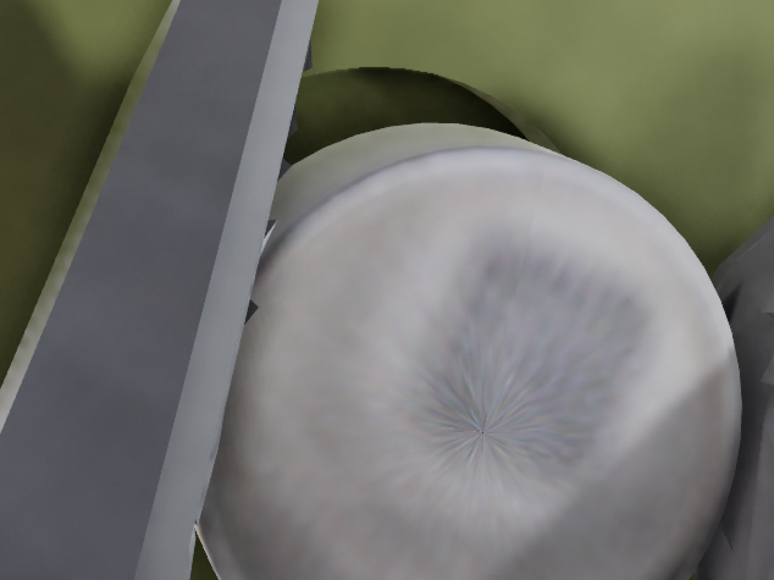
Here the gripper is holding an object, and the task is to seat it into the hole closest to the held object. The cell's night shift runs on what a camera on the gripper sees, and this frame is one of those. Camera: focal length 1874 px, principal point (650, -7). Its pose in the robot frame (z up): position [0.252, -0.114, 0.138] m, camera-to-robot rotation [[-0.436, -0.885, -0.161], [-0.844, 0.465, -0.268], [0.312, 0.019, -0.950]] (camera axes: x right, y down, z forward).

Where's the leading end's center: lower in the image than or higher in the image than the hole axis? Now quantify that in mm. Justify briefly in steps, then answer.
Leading end at (424, 378), hole at (371, 323)
Gap along the axis ≈ 9.9 mm
Pushed straight in, it lands at (394, 345)
Its miss has a component of 23.5 px down in the image
Scale that way ≈ 15.48 px/mm
Offset = 23.5 / 15.48 = 1.5 mm
Final answer: 1.5 mm lower
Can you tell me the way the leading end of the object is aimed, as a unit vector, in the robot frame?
[0.00, 0.02, -1.00]
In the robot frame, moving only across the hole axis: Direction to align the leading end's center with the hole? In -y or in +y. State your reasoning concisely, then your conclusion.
Move right ≈ -1.5 mm, along [-0.46, -0.89, 0.00]
Move down in the image ≈ -1.5 mm, along [-0.89, 0.46, 0.00]
y: -1.5 × -0.89 + -1.5 × 0.46 = 0.6 mm
Final answer: +y
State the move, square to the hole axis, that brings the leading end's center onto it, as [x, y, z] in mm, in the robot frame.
[2.0, 0.6, 0.0]
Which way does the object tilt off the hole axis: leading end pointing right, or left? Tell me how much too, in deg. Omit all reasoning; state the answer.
1° left
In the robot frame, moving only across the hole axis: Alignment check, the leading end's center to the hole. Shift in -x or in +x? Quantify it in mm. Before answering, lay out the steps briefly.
Move right ≈ -1.5 mm, along [-0.46, -0.89, 0.00]
Move down in the image ≈ -1.5 mm, along [-0.89, 0.46, 0.00]
x: -1.5 × -0.46 + -1.5 × -0.89 = 2.0 mm
Final answer: 2.0 mm +x
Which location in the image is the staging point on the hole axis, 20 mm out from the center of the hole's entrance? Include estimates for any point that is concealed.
(434, 392)
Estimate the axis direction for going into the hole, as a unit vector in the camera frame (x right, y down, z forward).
[-0.31, -0.02, 0.95]
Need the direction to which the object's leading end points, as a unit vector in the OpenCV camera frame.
[-0.33, -0.01, 0.94]
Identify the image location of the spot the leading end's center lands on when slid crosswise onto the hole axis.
(399, 354)
